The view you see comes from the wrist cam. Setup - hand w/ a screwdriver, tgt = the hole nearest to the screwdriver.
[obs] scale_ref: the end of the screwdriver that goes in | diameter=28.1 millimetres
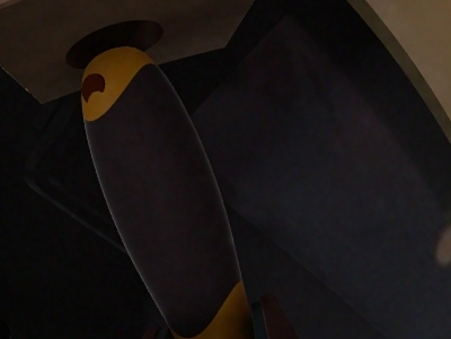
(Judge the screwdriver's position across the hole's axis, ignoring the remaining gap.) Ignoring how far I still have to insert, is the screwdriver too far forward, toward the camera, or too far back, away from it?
It's too far back.

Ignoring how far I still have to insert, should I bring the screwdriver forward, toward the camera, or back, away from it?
I should bring it forward.

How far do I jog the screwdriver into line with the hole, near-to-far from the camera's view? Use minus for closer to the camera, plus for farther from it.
-1.9 mm

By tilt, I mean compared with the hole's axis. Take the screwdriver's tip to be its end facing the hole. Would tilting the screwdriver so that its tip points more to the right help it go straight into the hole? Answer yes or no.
yes

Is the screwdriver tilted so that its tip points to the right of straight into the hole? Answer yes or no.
no

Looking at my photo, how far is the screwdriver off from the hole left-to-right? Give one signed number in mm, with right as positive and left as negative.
-1.9 mm

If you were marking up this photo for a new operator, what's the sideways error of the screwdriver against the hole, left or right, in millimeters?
Left, 1.9 mm
